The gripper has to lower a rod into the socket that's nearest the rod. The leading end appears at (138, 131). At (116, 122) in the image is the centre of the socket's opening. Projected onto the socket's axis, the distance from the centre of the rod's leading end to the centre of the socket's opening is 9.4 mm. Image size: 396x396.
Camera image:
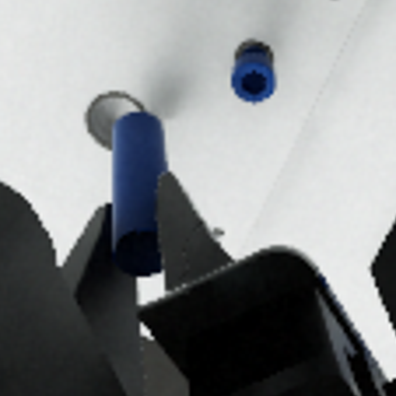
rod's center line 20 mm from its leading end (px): (140, 175)
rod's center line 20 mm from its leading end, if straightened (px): (126, 165)
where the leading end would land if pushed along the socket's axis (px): (142, 117)

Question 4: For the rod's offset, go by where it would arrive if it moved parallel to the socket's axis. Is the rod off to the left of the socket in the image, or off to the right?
It's off to the right.

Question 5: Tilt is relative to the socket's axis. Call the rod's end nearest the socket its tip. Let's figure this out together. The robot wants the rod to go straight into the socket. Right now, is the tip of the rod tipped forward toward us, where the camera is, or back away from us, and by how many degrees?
Forward toward us, 5 degrees.

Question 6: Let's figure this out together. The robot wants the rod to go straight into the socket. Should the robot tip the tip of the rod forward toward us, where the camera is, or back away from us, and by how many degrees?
Back away from us, 5 degrees.

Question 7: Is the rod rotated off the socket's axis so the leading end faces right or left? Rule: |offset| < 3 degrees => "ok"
left

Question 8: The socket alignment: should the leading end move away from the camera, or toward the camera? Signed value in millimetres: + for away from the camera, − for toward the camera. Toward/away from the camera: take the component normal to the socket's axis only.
4.7

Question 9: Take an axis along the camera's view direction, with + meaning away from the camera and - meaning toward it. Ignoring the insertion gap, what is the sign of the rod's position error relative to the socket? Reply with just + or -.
-
